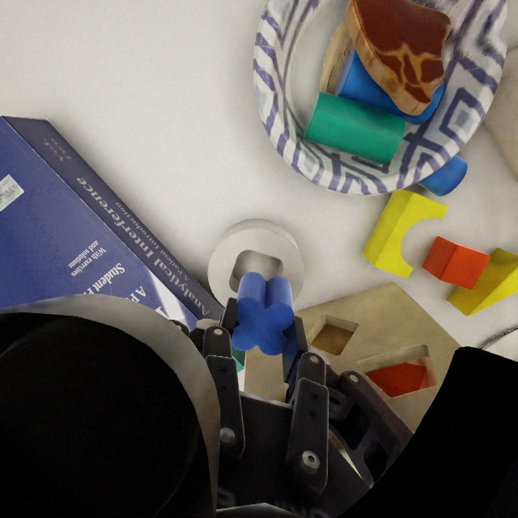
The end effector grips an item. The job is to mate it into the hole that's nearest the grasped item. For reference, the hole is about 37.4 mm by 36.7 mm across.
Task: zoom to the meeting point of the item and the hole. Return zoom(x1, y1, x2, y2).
zoom(190, 240, 320, 370)
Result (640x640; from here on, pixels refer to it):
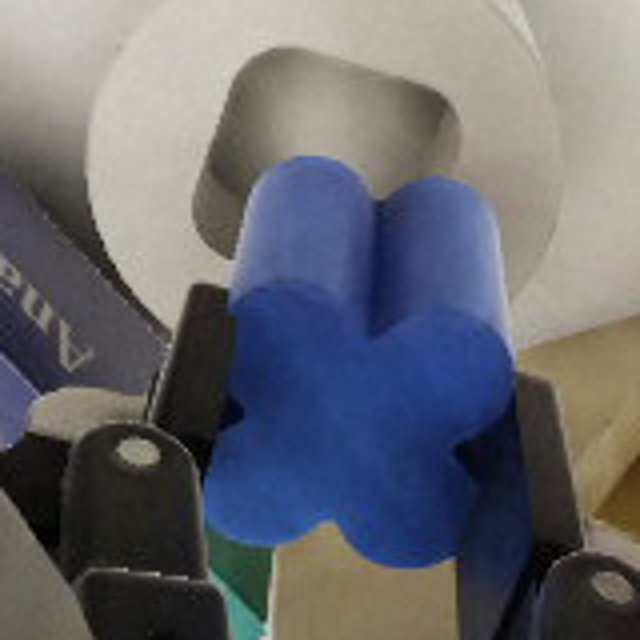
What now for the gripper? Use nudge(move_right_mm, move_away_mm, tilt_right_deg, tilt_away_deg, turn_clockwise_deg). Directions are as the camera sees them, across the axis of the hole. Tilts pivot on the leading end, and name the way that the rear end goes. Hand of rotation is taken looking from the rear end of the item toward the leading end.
nudge(-5.3, -8.4, 2, 0, 8)
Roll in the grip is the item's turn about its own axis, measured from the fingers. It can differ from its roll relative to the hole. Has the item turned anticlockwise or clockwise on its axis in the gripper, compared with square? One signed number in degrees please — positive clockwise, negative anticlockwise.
-7
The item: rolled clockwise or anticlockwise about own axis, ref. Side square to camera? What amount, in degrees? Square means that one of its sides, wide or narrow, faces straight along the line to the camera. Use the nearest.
clockwise, 7 deg
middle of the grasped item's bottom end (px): (360, 280)
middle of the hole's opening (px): (325, 174)
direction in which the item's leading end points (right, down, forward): [0.04, -0.33, 0.94]
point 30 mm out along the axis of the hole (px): (322, 260)
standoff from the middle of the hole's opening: 19.3 mm
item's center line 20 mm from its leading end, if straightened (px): (361, 349)
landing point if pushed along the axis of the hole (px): (359, 224)
